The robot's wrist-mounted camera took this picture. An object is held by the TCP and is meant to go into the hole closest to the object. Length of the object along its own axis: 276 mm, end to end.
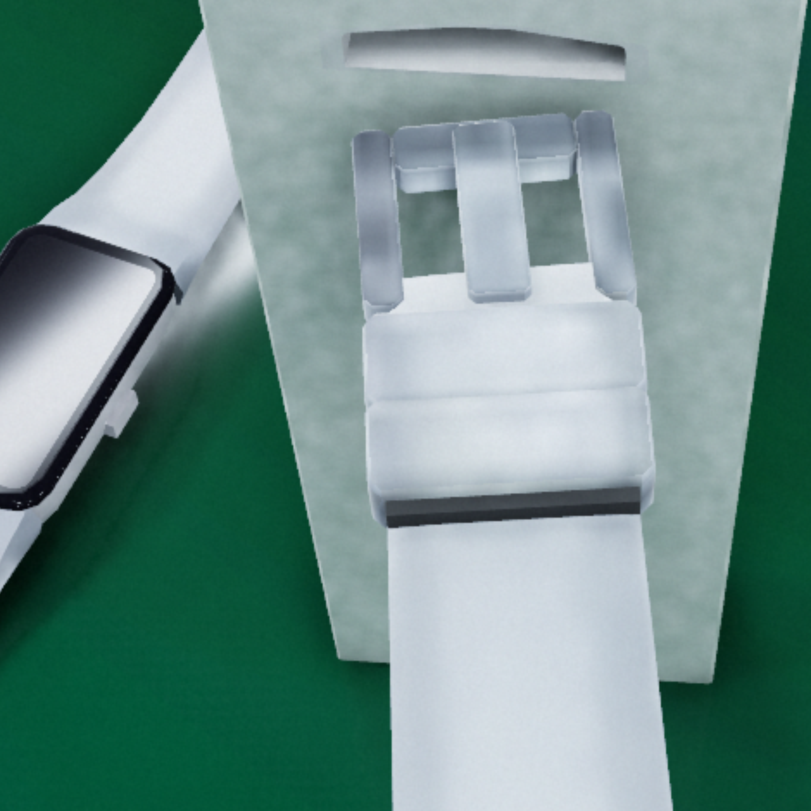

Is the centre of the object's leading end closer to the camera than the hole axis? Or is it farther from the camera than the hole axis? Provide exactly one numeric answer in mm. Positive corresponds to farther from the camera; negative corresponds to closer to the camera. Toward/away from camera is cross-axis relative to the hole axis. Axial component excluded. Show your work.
Leading end at [484, 122], hole at [483, 51]
Gap along the axis ≈ 3.8 mm
Pushed straight in, it lands at [489, 85]
Its miss has a component of 32.7 px farther from the camera
Scale that way ≈ 9.72 px/mm
Offset = 32.7 / 9.72 = 3.4 mm
=> 3.4
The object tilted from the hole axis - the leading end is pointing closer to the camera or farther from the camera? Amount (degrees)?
0 degrees
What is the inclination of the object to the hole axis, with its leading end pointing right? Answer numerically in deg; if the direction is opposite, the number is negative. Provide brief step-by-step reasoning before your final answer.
Leading end at [484, 122]
50 mm back along its center line: [511, 690]
If it were straight, that would be at [416, 682]
The difference has a component of 95.8 px right
At about 14.8 px/mm, that's 95.8 / 14.8 = 6.5 mm
Its tail end leans asin(6.5 / 50) = 7° that way, so its leading end points left
=> -7
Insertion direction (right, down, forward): [0.08, -0.90, 0.42]
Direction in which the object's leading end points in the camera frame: [-0.05, -0.91, 0.40]
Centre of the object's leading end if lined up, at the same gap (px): [478, 88]
